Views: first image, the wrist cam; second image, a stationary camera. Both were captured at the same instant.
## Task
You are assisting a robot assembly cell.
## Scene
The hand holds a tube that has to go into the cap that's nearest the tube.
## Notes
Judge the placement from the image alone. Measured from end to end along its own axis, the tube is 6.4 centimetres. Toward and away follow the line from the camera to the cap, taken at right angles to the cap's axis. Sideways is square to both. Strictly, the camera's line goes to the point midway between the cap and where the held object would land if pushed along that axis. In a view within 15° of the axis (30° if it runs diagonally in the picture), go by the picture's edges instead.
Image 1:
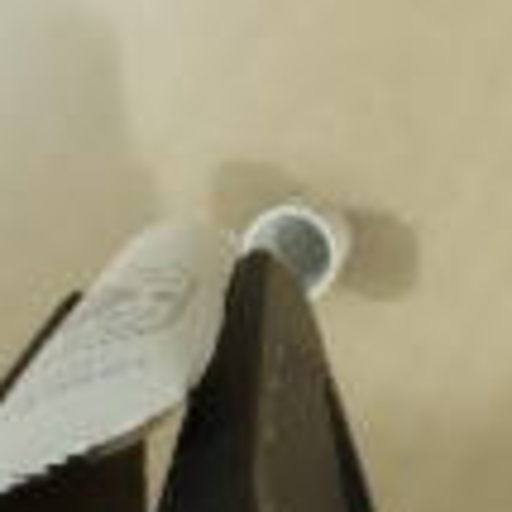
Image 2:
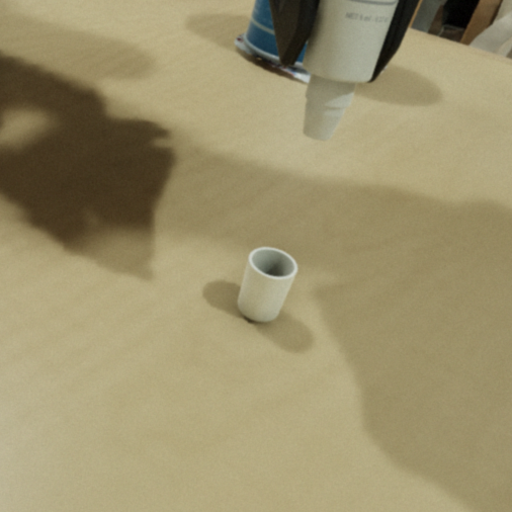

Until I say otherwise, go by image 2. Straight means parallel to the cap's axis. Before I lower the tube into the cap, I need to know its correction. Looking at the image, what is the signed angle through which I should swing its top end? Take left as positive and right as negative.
-2°

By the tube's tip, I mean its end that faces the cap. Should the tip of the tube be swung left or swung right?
It should be swung left.

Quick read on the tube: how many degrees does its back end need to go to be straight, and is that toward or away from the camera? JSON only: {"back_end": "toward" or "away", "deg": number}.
{"back_end": "toward", "deg": 5}

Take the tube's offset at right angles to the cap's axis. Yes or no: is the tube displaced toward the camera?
Yes

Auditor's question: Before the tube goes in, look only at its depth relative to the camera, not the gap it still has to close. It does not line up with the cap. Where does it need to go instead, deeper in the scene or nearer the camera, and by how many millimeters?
Deeper in the scene, 7 mm
